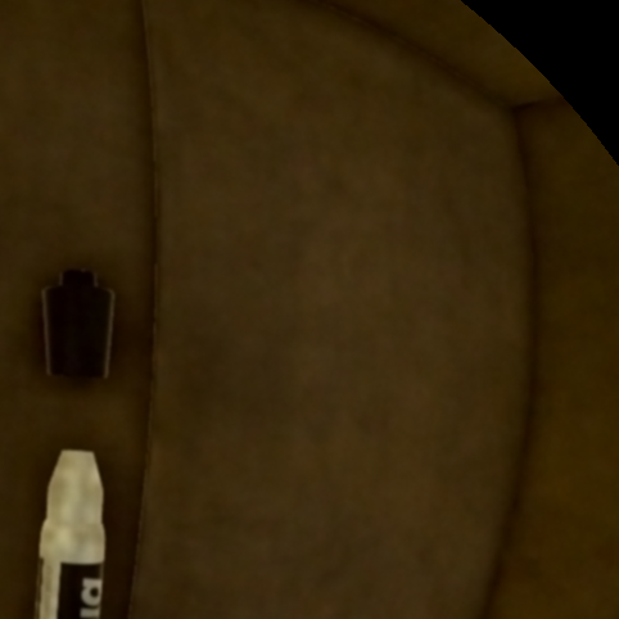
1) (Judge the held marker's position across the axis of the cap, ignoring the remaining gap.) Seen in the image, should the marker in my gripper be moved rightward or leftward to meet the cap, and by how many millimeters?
Leftward, 0.6 mm
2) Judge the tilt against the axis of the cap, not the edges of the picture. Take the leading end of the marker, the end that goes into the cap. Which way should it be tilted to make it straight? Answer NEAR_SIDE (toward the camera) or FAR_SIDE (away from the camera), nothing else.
NEAR_SIDE
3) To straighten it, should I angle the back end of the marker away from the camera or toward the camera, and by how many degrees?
Away from the camera, 10 degrees
